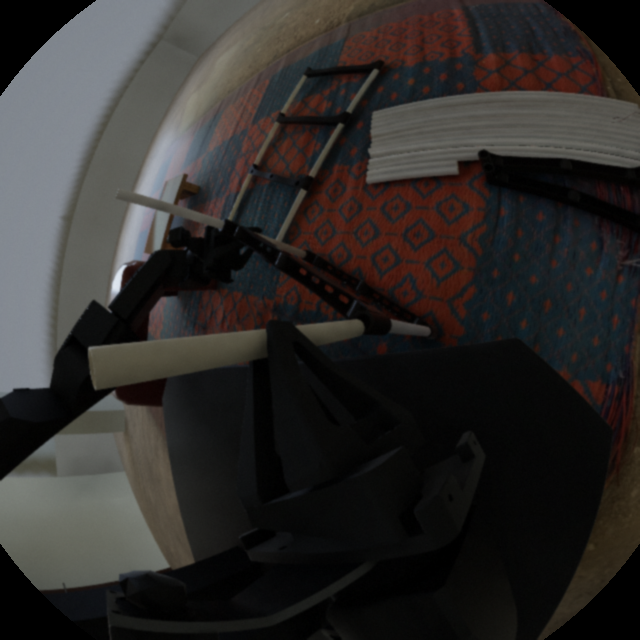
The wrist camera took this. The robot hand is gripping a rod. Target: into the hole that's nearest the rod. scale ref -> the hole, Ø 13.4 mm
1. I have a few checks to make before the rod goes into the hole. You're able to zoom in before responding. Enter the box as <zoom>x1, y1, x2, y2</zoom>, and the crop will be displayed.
<zoom>310, 260, 410, 360</zoom>
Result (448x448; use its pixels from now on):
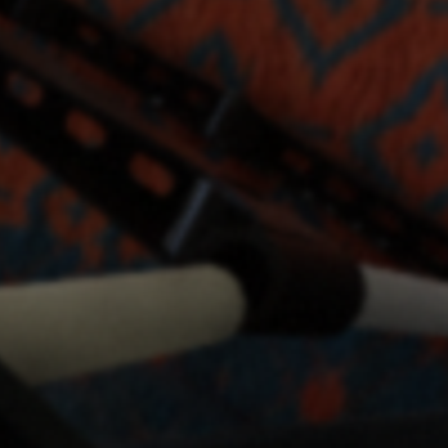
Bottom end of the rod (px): [209, 304]
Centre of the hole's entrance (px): [236, 278]
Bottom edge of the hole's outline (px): [231, 317]
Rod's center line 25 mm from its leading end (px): [138, 316]
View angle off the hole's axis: 30 degrees
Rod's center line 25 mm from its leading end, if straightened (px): [126, 294]
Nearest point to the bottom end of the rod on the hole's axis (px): [218, 275]
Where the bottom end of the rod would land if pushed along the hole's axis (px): [227, 306]
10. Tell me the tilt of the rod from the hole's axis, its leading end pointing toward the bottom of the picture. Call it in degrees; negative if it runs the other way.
-7
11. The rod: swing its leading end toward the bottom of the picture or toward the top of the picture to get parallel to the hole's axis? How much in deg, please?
7 degrees down
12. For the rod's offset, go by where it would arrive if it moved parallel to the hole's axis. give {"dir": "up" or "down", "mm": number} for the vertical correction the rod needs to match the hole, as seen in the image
{"dir": "up", "mm": 5}
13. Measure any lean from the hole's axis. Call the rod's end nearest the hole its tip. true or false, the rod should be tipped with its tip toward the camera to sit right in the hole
true
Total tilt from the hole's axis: 9 degrees
